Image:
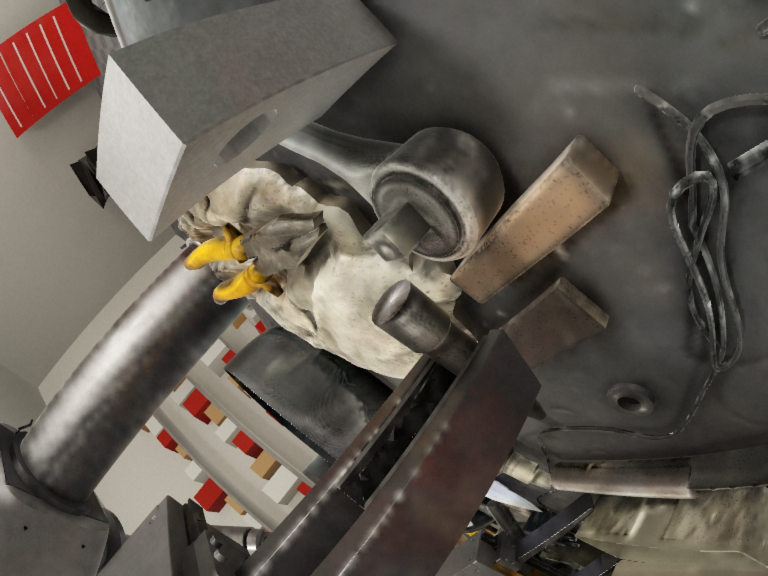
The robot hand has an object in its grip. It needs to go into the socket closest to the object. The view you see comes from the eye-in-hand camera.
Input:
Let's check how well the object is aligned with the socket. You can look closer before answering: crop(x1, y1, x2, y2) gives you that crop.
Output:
crop(150, 20, 570, 440)
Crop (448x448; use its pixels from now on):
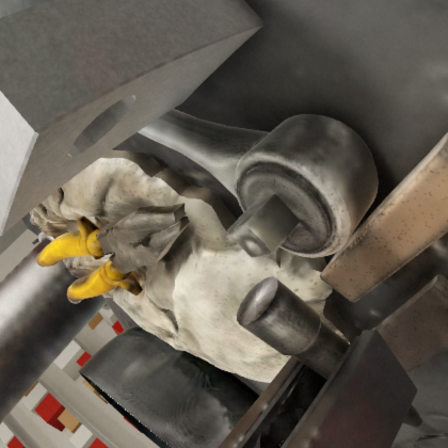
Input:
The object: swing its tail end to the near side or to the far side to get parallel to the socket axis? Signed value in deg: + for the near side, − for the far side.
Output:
3
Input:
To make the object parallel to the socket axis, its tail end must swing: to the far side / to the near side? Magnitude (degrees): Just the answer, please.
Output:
3° to the near side
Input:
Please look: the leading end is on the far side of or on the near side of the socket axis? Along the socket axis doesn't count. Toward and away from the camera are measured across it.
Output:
Near side
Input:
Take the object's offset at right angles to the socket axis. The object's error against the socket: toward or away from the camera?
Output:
Toward
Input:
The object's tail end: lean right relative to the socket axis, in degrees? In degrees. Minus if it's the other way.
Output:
10
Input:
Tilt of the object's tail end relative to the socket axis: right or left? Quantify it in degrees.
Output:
10° right
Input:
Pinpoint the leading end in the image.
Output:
(256, 300)
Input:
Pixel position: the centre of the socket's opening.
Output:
(101, 126)
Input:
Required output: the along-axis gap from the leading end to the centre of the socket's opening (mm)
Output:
49.6
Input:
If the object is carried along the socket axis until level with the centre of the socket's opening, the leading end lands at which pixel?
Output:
(99, 124)
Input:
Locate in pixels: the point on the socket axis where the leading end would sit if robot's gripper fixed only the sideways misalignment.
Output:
(252, 295)
